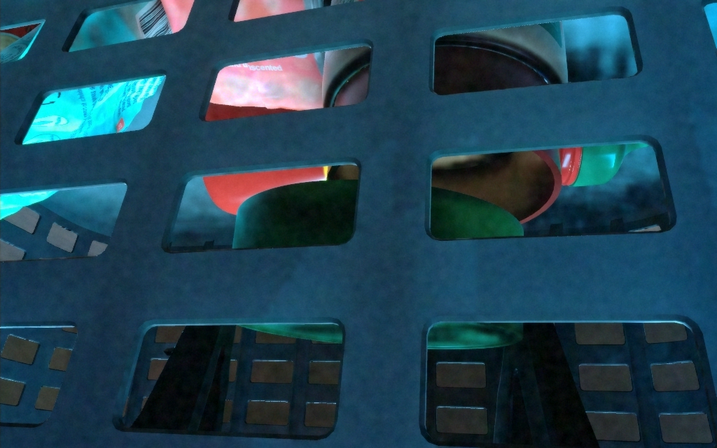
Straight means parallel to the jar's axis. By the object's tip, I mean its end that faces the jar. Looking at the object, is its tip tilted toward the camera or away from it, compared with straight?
toward

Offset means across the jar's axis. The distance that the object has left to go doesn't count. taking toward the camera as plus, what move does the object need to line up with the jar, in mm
-4.9 mm

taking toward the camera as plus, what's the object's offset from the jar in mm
+4.9 mm

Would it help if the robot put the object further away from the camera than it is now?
Yes

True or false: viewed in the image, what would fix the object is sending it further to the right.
True
